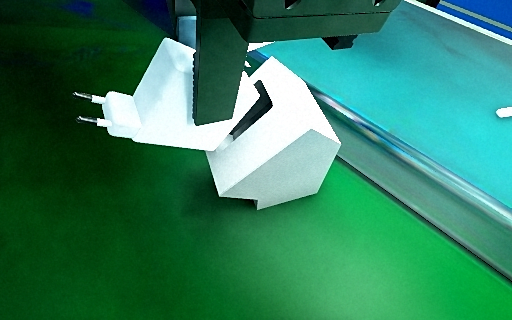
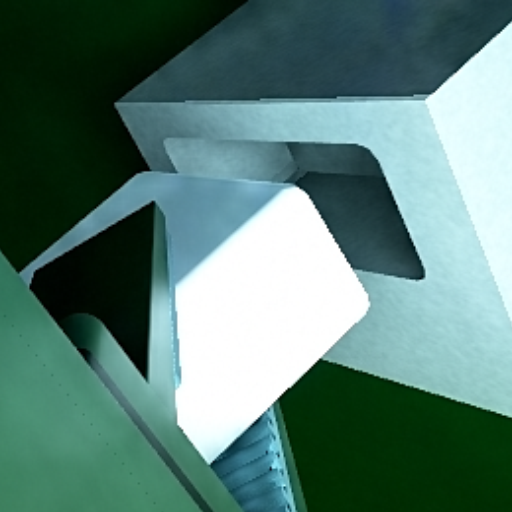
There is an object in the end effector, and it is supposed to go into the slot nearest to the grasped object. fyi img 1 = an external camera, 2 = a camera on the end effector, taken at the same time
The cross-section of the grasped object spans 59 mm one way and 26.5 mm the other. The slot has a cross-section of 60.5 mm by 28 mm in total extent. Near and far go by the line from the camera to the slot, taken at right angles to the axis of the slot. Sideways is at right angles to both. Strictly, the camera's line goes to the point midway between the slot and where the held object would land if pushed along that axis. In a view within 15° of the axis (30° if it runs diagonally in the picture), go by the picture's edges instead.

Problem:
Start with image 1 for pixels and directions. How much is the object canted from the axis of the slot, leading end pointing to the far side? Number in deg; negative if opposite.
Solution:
-0.5

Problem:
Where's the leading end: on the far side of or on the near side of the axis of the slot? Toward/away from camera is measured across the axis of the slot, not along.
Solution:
Far side

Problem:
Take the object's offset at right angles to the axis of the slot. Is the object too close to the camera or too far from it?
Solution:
Too far

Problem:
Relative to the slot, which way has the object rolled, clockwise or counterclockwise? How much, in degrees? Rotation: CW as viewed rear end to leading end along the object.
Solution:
Counterclockwise, 4.5°

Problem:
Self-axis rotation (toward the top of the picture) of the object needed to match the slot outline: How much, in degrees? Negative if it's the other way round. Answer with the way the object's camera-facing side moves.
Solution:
-4.5

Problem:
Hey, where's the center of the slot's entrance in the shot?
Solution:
(238, 117)

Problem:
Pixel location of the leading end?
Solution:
(229, 113)

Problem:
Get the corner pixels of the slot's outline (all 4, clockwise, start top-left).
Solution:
(208, 127), (260, 77), (274, 106), (217, 154)

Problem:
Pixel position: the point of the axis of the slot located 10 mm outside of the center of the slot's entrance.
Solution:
(228, 113)

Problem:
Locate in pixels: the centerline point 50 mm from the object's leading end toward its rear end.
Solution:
(167, 97)

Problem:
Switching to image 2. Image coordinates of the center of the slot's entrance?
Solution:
(280, 202)

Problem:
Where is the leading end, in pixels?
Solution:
(248, 226)

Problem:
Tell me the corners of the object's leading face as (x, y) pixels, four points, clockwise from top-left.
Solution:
(145, 166), (306, 179), (378, 302), (207, 259)

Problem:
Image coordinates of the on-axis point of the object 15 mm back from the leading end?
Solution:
(190, 278)

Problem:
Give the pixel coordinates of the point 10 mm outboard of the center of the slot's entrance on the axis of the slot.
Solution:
(244, 234)

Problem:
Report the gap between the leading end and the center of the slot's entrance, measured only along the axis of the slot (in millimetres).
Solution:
8.6 mm

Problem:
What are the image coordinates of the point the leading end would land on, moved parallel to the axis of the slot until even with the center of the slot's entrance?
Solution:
(278, 199)

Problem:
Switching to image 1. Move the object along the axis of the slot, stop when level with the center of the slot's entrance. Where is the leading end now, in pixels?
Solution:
(237, 116)
